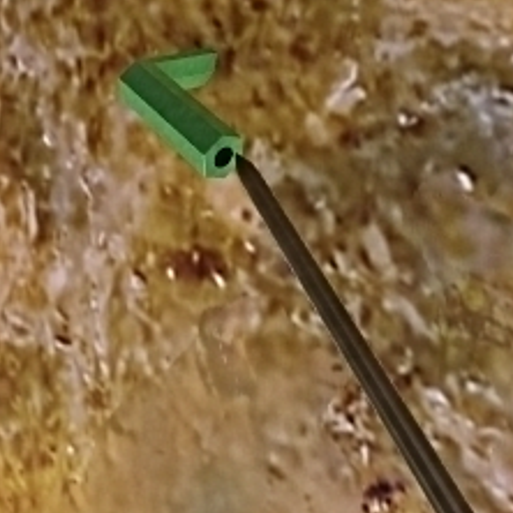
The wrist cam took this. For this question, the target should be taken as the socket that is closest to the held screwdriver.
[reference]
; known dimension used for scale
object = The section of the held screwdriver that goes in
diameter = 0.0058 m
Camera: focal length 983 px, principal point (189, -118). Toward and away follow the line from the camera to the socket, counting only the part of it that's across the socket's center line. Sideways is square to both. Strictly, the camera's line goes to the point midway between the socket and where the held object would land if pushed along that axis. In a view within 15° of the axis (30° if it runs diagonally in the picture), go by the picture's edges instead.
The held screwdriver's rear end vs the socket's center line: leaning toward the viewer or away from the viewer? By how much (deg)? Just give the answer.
Toward, 11°

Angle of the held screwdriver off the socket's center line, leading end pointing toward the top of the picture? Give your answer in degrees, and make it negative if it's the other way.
12
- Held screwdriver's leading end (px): (236, 154)
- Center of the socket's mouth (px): (223, 157)
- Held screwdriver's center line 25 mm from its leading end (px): (271, 213)
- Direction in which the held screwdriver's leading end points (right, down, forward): [-0.31, -0.33, 0.89]
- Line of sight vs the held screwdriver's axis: 41°
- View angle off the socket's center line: 50°
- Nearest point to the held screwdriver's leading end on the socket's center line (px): (231, 164)
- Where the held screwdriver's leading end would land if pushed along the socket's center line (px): (228, 147)
